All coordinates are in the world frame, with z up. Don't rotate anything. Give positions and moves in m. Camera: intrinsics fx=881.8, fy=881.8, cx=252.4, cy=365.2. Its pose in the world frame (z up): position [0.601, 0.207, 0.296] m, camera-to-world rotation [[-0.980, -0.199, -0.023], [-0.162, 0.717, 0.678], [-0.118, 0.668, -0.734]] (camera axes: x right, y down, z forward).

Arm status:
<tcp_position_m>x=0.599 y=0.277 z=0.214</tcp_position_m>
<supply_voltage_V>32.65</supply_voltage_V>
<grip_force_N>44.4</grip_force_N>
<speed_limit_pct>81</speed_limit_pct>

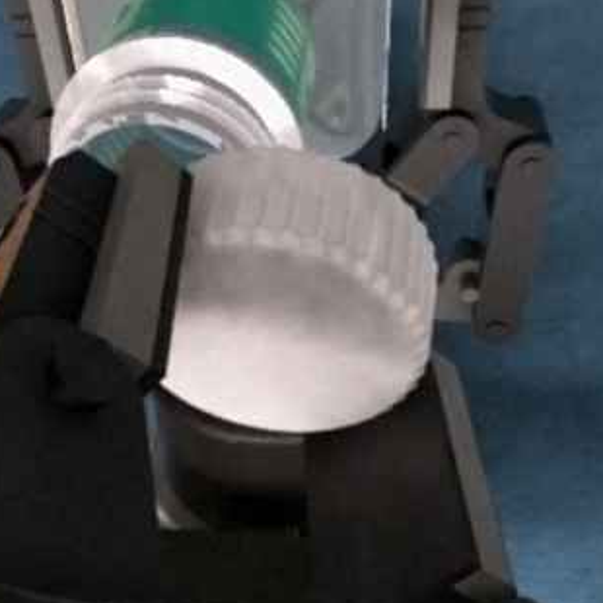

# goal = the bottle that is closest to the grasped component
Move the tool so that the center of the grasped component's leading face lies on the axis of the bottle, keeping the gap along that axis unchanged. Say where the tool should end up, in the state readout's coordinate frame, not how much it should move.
x=0.617 y=0.281 z=0.214
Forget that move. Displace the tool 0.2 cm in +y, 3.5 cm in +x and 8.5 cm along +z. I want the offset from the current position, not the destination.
x=0.035 y=0.002 z=0.085
